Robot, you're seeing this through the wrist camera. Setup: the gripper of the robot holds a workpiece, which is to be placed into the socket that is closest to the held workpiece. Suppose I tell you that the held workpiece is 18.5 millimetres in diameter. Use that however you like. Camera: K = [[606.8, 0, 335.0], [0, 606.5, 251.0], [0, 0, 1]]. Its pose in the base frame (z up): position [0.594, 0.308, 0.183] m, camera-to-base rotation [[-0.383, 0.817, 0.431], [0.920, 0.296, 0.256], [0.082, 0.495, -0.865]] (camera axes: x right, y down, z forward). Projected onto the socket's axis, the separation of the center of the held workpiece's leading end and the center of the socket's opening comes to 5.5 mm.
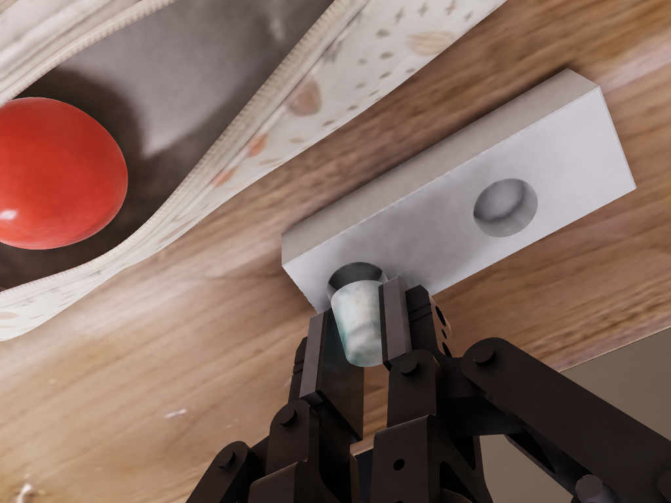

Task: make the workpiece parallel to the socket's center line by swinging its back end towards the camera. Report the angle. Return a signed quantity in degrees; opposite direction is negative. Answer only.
+22
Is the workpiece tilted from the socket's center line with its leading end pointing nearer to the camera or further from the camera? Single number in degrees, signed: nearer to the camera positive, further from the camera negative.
+22
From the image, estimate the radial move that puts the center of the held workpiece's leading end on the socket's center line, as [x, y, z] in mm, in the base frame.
[0.1, -0.1, 0.0]
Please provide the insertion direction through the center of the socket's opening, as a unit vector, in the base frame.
[0.00, 0.00, -1.00]
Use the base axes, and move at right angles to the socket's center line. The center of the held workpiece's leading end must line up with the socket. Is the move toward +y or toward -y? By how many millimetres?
0.1 mm -y
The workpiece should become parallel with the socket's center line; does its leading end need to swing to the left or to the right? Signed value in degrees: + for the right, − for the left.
+2
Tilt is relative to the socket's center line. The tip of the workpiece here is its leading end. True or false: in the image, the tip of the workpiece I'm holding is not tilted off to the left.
False
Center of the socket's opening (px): (357, 288)
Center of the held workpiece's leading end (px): (360, 298)
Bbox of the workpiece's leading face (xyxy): [331, 280, 389, 315]
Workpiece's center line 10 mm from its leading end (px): (366, 325)
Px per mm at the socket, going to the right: 3.1
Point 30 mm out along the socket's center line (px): (370, 348)
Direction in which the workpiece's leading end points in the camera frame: [-0.17, -0.76, 0.62]
